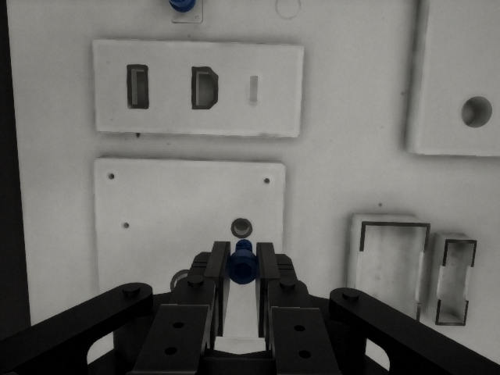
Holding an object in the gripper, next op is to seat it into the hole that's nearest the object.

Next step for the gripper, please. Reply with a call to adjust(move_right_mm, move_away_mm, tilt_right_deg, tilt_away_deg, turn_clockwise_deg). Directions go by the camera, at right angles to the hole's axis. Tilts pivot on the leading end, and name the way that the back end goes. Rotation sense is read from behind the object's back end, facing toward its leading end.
adjust(-1.9, 2.0, 0, -1, 0)
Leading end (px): (244, 246)
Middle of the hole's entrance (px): (241, 228)
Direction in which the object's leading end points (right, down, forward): [0.00, -0.19, 0.98]
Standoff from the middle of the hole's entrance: 3.86 cm
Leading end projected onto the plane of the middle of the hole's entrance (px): (245, 225)
